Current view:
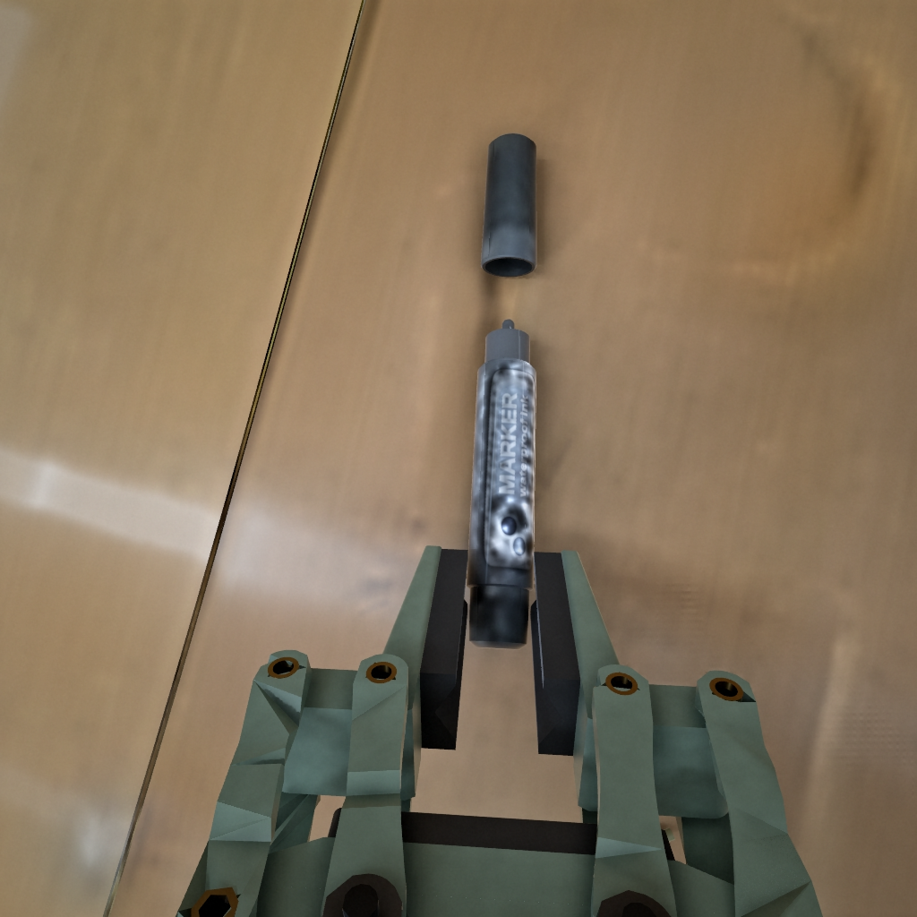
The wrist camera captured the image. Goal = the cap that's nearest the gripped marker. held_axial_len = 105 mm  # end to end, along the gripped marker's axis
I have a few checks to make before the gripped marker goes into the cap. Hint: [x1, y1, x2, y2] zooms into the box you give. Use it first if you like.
[360, 190, 640, 470]
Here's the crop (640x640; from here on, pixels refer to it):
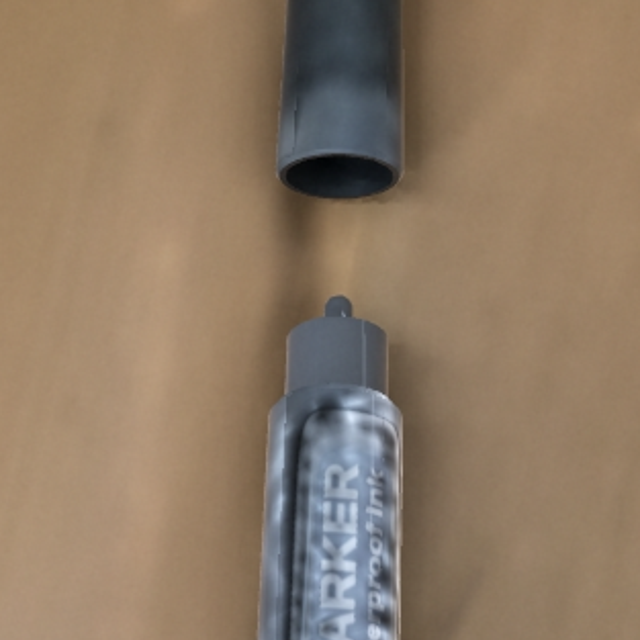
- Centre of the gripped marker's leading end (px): (339, 296)
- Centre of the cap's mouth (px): (339, 177)
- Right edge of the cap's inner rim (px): (393, 177)
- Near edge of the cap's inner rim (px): (339, 155)
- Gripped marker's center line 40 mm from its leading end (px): (330, 552)
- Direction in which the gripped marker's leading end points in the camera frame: [0.05, -0.95, 0.31]
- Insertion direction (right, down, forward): [0.04, -1.00, 0.08]
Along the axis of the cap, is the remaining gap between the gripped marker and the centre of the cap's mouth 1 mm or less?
No
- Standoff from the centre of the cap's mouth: 19.2 mm
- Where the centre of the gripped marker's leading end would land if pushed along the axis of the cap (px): (342, 169)
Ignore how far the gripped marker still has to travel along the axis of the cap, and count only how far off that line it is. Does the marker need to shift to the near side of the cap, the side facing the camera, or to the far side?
far
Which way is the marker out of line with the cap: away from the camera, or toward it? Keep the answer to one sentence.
It is out of line toward the camera.
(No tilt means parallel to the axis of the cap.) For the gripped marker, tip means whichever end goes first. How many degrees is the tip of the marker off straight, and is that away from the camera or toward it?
13.7°, away from the camera
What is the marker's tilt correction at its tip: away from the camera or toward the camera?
The tip needs 13.7° toward the camera.
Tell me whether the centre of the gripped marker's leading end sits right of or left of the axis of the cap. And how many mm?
Right, 0.5 mm
